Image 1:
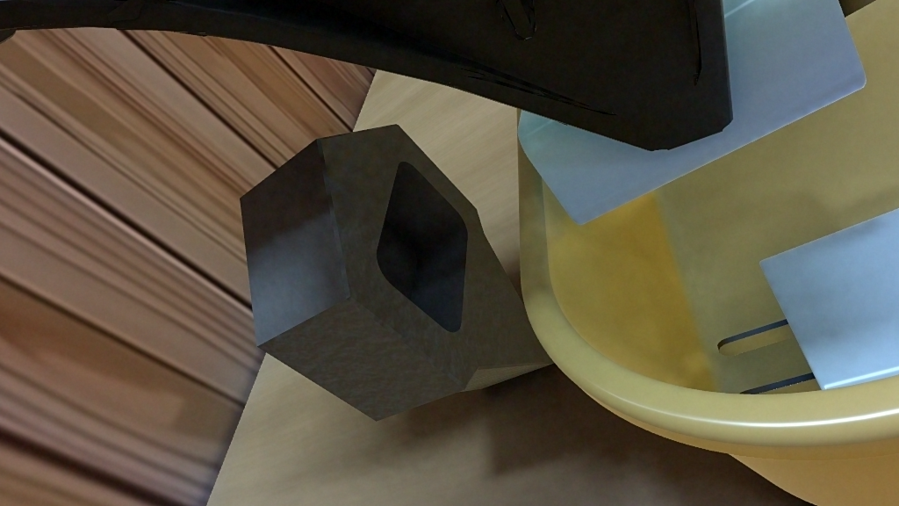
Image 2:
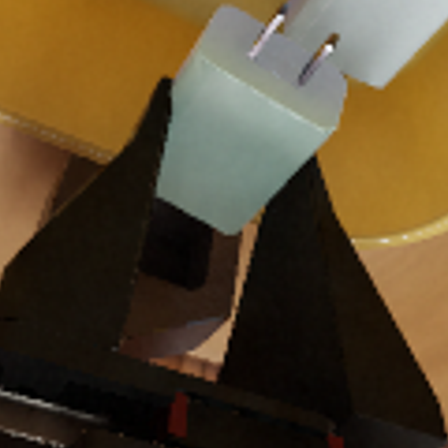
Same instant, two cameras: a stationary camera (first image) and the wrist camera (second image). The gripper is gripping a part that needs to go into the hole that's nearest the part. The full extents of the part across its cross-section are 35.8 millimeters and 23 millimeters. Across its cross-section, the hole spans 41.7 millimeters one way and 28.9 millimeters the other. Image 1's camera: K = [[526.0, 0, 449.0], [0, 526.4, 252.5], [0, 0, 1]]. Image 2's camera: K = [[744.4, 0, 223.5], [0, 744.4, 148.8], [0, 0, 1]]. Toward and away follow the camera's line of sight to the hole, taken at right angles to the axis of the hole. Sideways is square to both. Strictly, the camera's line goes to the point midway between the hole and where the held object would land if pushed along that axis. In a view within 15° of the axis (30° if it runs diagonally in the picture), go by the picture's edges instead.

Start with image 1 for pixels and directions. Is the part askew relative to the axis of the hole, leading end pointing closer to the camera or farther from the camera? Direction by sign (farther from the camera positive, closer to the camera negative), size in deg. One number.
0
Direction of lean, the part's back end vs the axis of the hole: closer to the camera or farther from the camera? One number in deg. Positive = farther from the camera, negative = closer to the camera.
0
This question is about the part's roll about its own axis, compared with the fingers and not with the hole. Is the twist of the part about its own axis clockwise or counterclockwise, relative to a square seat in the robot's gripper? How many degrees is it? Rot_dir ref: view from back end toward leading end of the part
11° clockwise
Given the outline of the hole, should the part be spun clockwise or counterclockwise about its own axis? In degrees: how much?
10° counterclockwise
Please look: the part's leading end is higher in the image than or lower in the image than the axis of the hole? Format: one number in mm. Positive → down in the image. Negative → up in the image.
-4.8
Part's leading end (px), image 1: [552, 147]
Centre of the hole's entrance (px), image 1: [428, 242]
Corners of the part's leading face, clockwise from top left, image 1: [527, 74], [579, 153], [582, 235], [514, 139]
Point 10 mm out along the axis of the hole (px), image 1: [461, 224]
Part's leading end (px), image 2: [191, 178]
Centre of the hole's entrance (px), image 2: [150, 233]
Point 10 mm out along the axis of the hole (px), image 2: [162, 217]
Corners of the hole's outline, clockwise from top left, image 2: [98, 173], [215, 219], [204, 295], [75, 249]
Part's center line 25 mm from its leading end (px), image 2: [232, 124]
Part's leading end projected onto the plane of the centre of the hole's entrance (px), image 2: [142, 243]
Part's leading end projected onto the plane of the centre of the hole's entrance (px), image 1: [417, 225]
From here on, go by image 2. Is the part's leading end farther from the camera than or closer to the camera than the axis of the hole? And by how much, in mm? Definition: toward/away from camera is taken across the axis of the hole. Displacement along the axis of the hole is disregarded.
4.9 mm closer
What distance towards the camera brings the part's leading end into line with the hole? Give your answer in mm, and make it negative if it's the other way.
-4.9
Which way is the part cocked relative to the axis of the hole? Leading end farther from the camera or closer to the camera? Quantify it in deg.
0°
